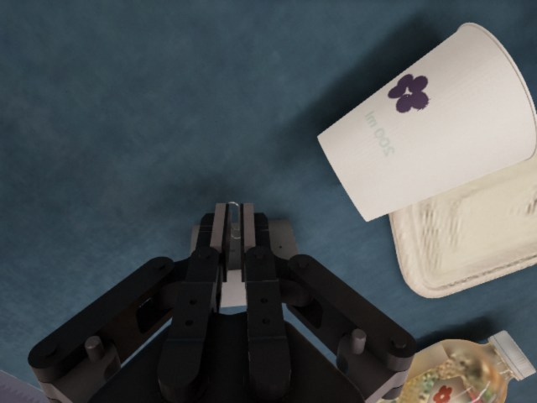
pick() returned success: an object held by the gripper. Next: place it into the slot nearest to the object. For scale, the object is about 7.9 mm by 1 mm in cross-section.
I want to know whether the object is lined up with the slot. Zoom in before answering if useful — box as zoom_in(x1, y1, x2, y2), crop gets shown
zoom_in(200, 180, 300, 280)
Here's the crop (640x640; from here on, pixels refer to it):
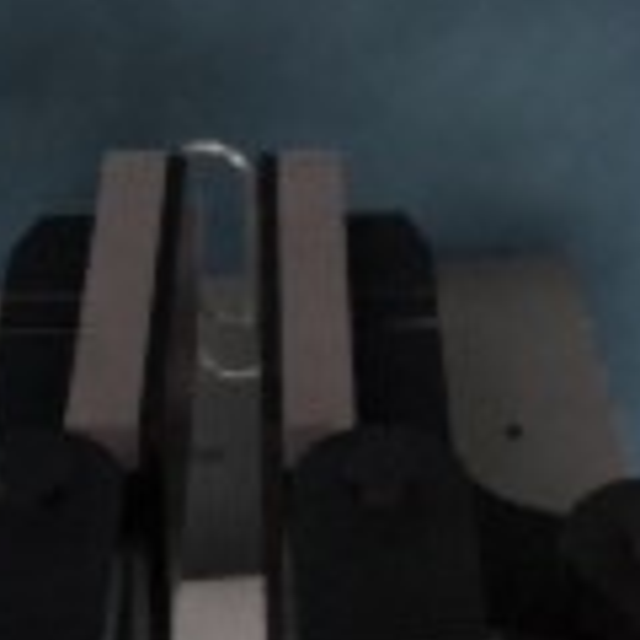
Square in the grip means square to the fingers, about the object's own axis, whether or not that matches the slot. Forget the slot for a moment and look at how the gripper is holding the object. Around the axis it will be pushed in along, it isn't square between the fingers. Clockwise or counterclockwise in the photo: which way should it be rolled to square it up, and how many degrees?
counterclockwise, 16 degrees
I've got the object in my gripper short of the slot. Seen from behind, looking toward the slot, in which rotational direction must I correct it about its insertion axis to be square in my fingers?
Counter-clockwise
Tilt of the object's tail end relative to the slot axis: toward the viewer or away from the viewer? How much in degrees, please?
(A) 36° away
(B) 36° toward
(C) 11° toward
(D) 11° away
C
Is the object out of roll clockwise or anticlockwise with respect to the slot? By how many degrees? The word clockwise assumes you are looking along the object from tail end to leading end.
clockwise, 20°
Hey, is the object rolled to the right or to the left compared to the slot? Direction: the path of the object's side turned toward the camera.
left
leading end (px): (230, 374)
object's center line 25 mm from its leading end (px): (220, 176)
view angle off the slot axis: 49°
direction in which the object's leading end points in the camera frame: [-0.03, 0.71, 0.71]
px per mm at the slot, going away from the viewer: 7.4
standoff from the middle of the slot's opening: 10 mm
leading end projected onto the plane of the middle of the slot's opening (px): (234, 457)
